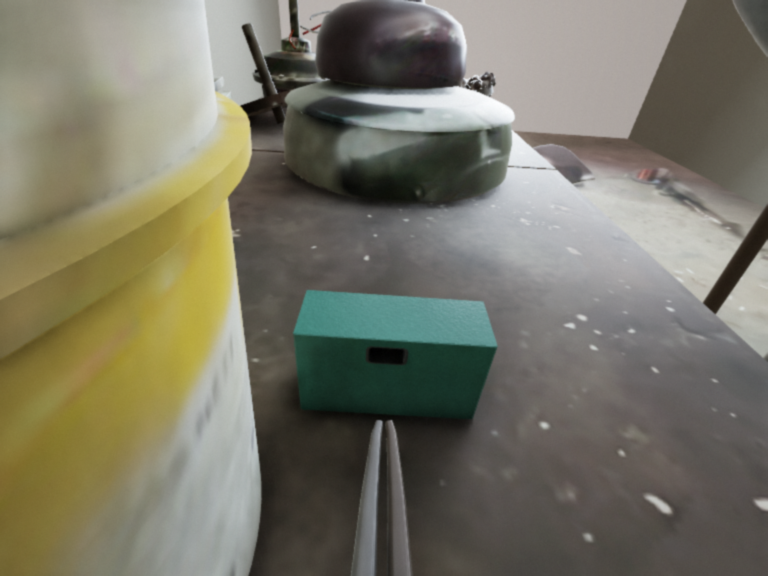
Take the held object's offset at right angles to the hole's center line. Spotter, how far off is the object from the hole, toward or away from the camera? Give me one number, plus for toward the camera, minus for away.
+4.7 mm

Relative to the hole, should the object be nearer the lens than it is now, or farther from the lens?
Farther
